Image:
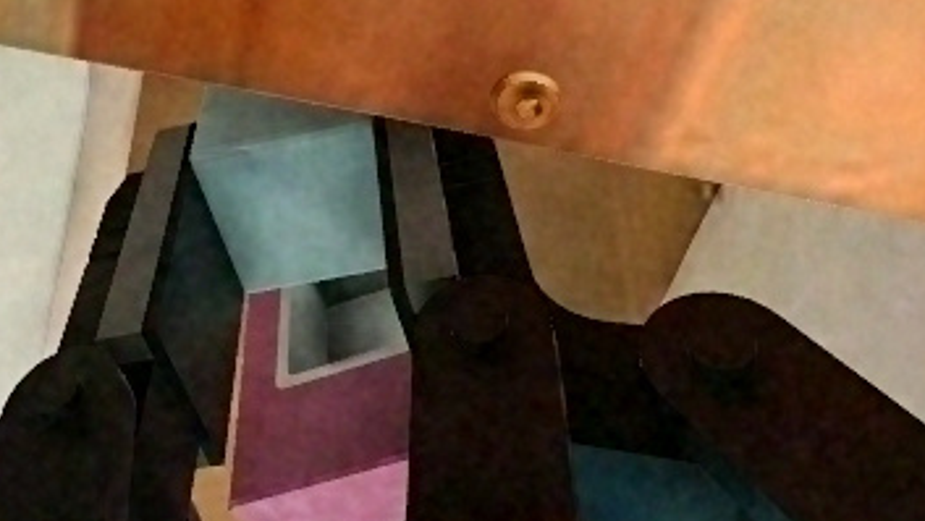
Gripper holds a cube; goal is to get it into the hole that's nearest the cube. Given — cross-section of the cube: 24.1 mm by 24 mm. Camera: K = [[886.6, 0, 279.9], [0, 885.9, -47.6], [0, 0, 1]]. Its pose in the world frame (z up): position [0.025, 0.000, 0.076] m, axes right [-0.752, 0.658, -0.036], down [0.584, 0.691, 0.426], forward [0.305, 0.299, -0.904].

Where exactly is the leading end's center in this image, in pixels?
(330, 220)
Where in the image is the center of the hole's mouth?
(360, 287)
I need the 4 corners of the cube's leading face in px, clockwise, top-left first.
(257, 182), (404, 152), (418, 266), (244, 298)
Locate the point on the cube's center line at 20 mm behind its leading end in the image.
(290, 109)
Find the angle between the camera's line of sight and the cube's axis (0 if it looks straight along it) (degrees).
50°
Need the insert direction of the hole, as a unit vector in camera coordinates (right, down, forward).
[0.44, 0.82, 0.37]
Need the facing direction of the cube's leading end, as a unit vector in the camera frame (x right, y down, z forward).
[0.29, 0.88, 0.39]
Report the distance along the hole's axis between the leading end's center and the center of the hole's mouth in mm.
19.8 mm
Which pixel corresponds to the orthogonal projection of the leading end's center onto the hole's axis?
(308, 199)
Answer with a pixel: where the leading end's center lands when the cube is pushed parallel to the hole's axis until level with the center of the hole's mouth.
(384, 311)
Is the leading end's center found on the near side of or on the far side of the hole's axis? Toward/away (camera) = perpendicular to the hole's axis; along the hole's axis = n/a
near side
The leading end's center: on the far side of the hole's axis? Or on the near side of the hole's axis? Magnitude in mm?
near side, 7.1 mm
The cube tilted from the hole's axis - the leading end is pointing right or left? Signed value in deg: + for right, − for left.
-9
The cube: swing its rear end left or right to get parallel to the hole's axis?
left
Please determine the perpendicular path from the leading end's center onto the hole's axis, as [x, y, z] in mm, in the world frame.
[3.5, -0.9, -6.3]
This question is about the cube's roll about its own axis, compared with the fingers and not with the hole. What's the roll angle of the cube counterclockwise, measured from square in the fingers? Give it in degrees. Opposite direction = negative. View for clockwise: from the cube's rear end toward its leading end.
0
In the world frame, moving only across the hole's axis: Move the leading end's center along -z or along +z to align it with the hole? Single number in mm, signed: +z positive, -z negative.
-6.3
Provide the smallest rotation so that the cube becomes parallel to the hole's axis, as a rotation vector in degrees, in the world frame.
[-1, 0, 9]
